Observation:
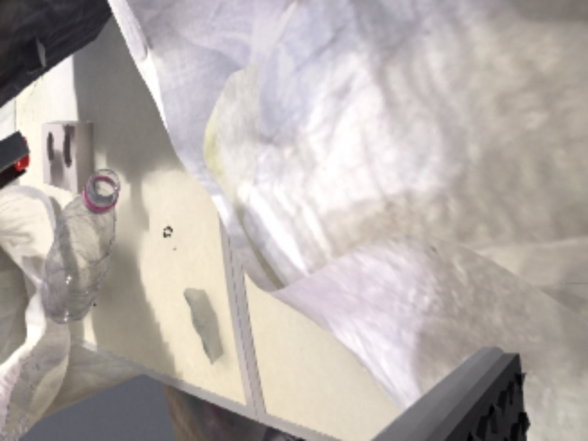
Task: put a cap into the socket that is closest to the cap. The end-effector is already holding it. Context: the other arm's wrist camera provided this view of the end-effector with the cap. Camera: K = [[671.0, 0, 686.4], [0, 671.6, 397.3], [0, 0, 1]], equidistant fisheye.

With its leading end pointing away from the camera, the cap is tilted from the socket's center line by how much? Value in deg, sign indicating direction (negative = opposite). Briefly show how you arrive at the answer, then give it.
If it were straight, the cap would be seen about 77° from end-on
It's seen about 78° from end-on
Its tail end leans 78 - 77 = 1° farther from the camera, so its leading end points closer to the camera
Answer: -1
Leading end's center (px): (26, 151)
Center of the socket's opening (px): (50, 148)
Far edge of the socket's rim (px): (47, 148)
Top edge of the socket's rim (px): (50, 131)
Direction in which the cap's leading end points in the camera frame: [0.41, -0.42, 0.81]
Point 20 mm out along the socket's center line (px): (32, 151)
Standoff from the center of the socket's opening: 26.4 mm
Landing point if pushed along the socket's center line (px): (50, 146)
